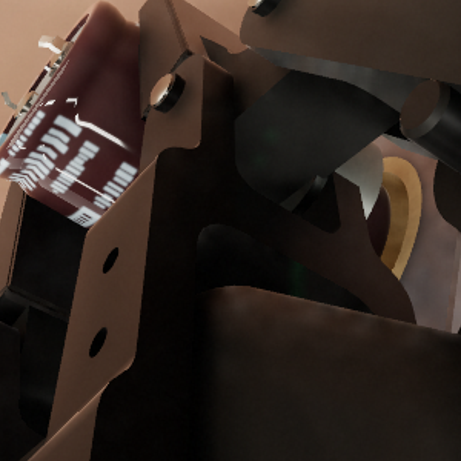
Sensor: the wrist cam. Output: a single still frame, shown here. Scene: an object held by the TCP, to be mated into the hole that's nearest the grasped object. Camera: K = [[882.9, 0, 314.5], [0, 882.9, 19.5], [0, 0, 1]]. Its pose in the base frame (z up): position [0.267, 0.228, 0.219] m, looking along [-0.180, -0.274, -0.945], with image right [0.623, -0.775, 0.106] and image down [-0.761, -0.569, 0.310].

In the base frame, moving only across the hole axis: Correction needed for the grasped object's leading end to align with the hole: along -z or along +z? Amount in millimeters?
-z, 3.1 mm
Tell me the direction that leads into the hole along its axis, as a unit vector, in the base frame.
[0.00, -1.00, 0.00]
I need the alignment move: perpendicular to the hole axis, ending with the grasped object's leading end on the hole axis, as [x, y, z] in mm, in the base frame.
[-1.3, 0.0, -3.1]
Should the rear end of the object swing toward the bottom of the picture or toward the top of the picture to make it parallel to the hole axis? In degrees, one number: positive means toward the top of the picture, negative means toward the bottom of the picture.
1
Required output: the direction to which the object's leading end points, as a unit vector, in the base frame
[0.02, -1.00, -0.01]
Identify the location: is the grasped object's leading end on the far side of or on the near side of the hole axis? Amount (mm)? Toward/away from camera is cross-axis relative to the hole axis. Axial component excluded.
near side, 3.3 mm
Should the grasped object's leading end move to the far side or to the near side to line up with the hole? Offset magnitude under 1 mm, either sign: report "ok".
far side
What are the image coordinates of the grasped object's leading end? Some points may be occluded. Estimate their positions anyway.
[335, 260]
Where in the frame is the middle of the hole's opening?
[338, 262]
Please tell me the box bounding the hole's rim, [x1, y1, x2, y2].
[274, 172, 409, 363]
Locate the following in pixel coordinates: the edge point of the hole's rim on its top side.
[391, 172]
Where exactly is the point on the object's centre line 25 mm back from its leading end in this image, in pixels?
[222, 191]
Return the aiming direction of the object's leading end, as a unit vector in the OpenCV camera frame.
[0.78, 0.56, 0.28]
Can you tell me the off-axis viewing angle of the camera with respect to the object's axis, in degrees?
64 degrees
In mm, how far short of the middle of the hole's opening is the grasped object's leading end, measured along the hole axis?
2.3 mm
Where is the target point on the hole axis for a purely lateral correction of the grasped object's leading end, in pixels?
[328, 256]
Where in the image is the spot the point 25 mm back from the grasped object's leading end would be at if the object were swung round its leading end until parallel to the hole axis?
[223, 189]
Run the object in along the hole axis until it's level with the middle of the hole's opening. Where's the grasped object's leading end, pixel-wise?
[345, 267]
